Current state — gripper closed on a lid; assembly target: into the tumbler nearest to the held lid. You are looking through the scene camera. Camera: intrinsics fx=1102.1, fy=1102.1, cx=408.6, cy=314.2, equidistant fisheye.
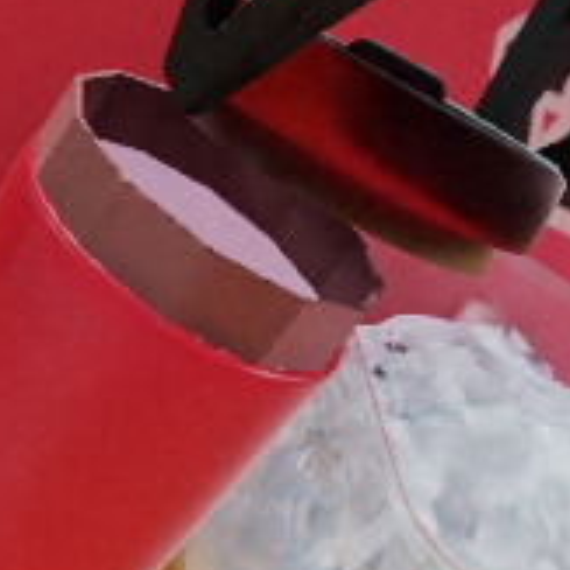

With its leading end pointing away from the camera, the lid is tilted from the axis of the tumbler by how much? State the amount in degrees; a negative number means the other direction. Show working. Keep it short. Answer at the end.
If it were straight, the lid would be seen about 75° from end-on
It's seen about 83° from end-on
Its top leans 83 - 75 = 8° further from the camera, so its leading end points nearer to the camera
=> -8
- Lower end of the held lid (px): (333, 187)
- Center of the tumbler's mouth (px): (232, 183)
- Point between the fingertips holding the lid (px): (330, 156)
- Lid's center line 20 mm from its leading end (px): (380, 104)
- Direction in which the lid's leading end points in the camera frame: [-0.49, 0.85, 0.19]
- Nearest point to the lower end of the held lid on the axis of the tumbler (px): (259, 147)
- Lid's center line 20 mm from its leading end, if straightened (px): (391, 113)
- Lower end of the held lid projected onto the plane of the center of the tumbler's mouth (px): (307, 222)
